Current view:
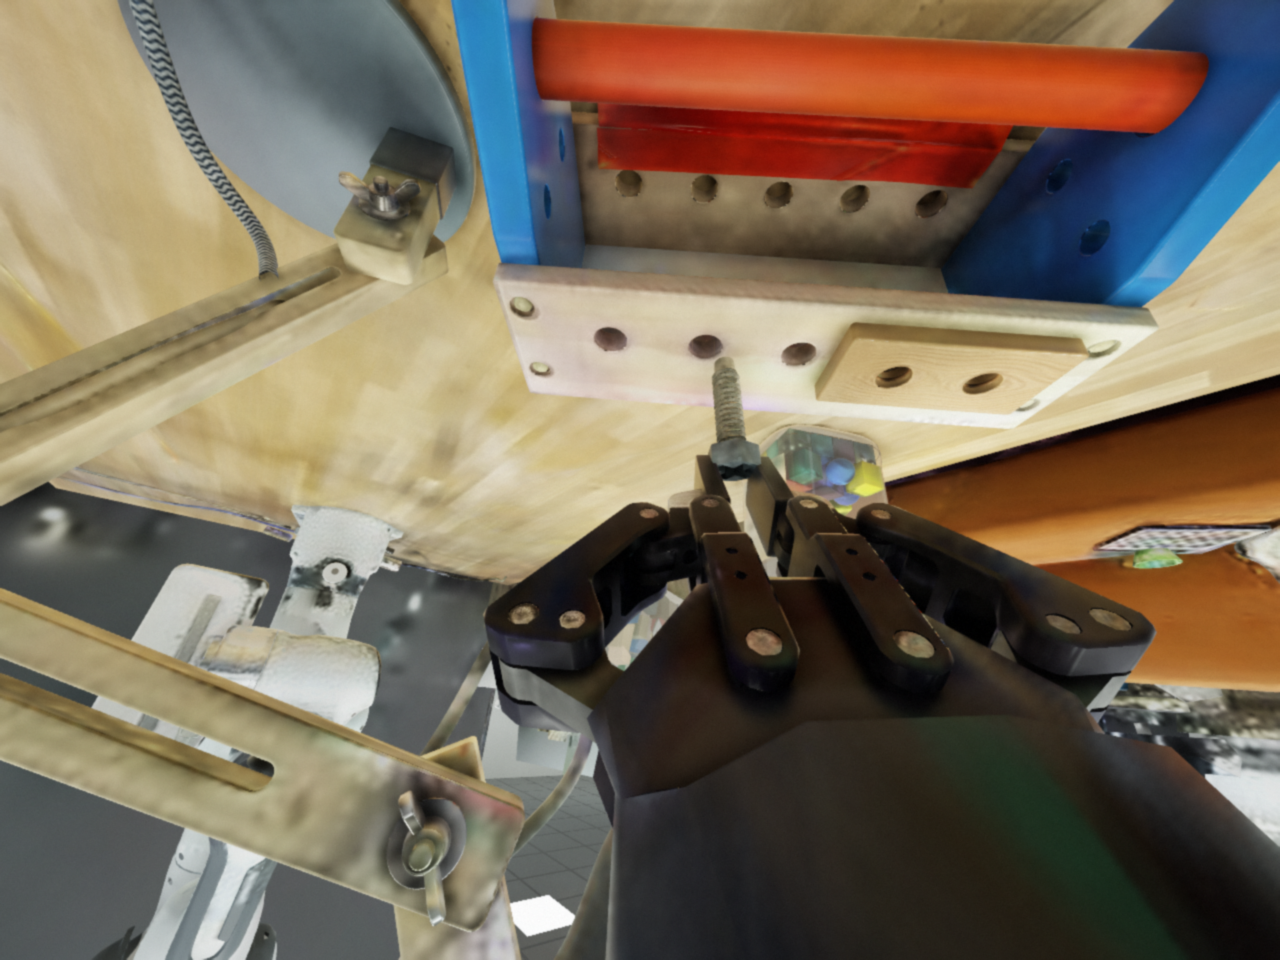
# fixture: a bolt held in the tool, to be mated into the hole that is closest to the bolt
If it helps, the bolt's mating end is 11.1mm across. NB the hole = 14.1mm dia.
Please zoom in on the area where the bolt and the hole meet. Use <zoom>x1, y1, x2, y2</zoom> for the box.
<zoom>670, 330, 800, 460</zoom>
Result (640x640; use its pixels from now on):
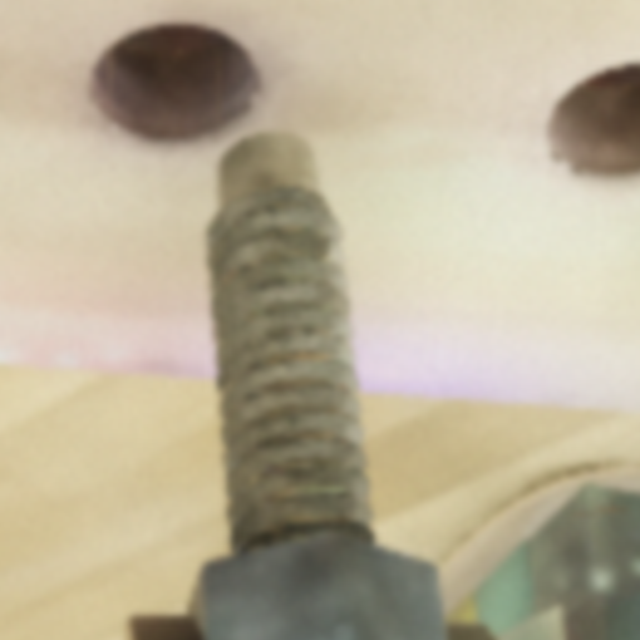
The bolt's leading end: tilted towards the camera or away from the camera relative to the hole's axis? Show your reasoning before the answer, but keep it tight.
If it were straight, the bolt would be seen about 49° from end-on
It's seen about 52° from end-on
Its back end leans 52 - 49 = 3° away from the camera, so its leading end points towards the camera
Answer: towards
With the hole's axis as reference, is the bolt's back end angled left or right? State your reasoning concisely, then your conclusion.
Leading end at (266, 159)
30 mm back along its center line: (293, 462)
If it were straight, that would be at (268, 453)
The difference has a component of 25.1 px right
At about 12.72 px/mm, that's 25.1 / 12.72 = 2.0 mm
Its back end leans asin(2.0 / 30) = 4° that way, so its leading end points left
Answer: right
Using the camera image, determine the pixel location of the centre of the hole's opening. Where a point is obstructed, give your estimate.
(172, 85)
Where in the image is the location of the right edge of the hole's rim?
(256, 82)
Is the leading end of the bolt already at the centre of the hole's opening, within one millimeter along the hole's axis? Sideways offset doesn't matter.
no
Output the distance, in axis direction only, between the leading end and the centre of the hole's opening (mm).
6.8 mm
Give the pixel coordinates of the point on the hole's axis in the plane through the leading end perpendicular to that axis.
(171, 146)
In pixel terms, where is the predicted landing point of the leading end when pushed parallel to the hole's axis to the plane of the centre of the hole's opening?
(265, 98)
